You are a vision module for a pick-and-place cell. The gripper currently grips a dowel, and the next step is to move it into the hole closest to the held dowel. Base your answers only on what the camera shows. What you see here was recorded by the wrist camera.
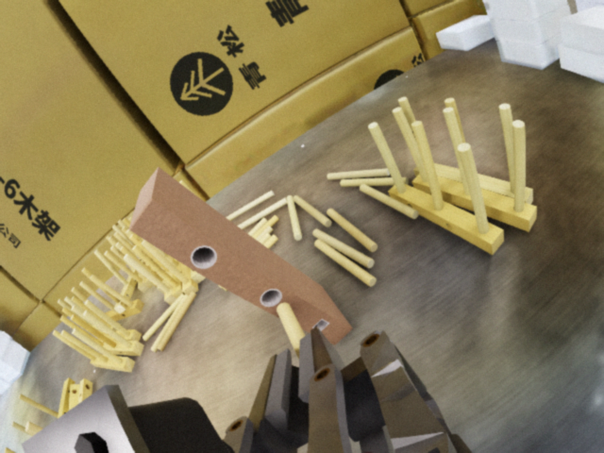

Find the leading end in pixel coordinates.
(283, 307)

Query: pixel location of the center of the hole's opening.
(271, 298)

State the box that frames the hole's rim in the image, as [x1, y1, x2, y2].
[261, 290, 280, 305]

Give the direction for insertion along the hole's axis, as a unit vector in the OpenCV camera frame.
[-0.37, -0.43, 0.82]

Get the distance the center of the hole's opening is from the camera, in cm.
19.9 cm

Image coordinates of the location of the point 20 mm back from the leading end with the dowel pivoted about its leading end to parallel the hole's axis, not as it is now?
(293, 328)

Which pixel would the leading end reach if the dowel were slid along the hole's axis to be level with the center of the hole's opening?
(281, 304)

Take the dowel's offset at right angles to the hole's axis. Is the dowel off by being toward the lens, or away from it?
Away from the lens, 9 mm.

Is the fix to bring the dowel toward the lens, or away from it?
Toward the lens, 9 mm.

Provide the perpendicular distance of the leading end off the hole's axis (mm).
10 mm
